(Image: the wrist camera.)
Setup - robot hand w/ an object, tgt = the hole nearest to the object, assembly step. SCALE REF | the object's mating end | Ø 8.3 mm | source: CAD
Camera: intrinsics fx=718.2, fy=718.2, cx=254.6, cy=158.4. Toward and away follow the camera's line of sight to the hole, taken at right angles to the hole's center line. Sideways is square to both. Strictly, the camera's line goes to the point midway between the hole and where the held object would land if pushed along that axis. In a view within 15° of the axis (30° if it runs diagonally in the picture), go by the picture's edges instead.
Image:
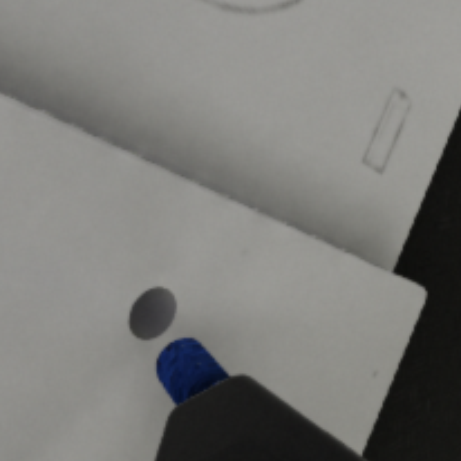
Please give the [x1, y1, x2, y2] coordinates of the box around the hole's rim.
[130, 287, 176, 339]
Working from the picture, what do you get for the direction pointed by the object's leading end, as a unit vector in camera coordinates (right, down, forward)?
[-0.40, -0.14, 0.91]
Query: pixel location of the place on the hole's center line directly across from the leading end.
(194, 342)
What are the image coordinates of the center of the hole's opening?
(153, 313)
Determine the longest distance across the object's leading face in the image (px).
56
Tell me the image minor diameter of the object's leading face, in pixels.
47
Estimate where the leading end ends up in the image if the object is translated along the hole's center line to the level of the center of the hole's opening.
(141, 332)
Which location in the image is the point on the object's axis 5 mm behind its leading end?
(191, 375)
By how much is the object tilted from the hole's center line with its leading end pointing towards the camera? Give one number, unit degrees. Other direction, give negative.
-16
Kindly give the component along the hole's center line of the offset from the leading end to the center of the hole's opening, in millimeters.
11.6
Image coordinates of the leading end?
(180, 362)
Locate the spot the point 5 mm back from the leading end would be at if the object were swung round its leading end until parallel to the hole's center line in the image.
(199, 376)
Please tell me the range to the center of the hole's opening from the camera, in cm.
12.3 cm
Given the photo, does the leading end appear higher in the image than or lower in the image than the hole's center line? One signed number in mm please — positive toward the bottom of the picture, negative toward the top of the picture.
3.6
